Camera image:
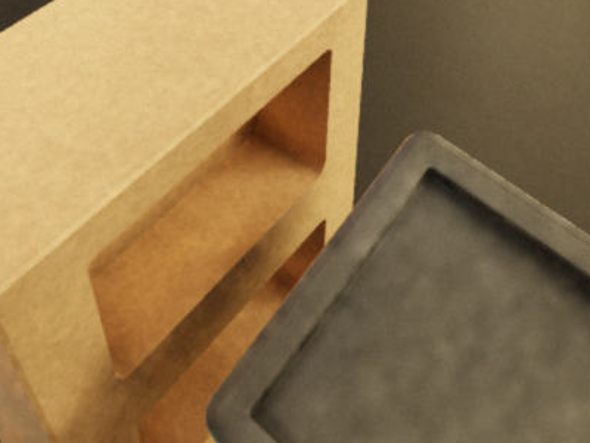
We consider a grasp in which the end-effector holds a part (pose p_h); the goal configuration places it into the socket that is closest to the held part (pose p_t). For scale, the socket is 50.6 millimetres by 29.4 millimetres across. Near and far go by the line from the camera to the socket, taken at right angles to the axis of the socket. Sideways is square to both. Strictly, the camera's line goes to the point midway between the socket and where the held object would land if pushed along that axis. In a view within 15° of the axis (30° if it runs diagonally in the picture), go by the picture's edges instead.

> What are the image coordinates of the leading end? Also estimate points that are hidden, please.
(321, 282)
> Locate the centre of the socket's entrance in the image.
(230, 207)
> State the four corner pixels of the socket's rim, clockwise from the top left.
(81, 267), (331, 46), (327, 168), (119, 385)
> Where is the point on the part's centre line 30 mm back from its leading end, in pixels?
(502, 428)
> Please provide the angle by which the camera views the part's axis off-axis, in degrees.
79°
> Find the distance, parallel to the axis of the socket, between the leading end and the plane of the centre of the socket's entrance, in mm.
15 mm
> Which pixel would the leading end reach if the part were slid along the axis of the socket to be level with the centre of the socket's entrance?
(246, 229)
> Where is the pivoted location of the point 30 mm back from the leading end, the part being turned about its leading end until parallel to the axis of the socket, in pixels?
(510, 414)
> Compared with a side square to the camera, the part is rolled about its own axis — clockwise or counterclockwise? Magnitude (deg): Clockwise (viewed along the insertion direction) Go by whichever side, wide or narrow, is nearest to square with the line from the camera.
clockwise, 6°
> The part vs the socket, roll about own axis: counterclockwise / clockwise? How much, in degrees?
counterclockwise, 20°
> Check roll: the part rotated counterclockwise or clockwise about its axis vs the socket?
counterclockwise
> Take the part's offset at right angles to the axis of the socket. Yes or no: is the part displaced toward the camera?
No
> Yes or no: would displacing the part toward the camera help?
Yes
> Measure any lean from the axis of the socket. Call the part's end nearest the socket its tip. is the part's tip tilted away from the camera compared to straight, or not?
no
